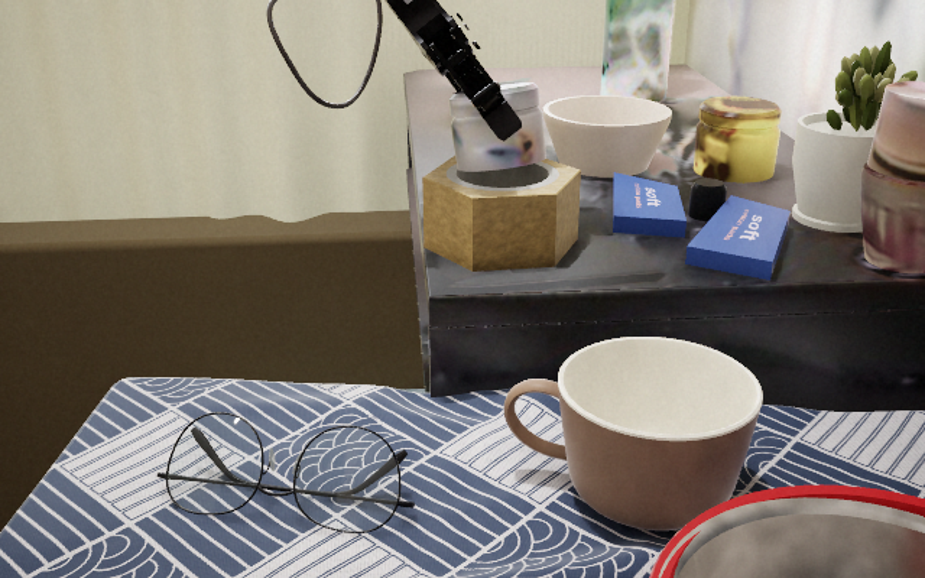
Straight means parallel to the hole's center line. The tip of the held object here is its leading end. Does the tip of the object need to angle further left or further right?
Further left

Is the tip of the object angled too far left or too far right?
Too far right

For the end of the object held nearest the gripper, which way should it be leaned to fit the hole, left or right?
right

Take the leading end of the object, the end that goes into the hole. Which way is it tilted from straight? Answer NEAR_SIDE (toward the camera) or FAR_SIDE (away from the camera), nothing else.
NEAR_SIDE

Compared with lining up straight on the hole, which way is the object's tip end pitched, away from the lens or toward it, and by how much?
Toward the lens, 9°
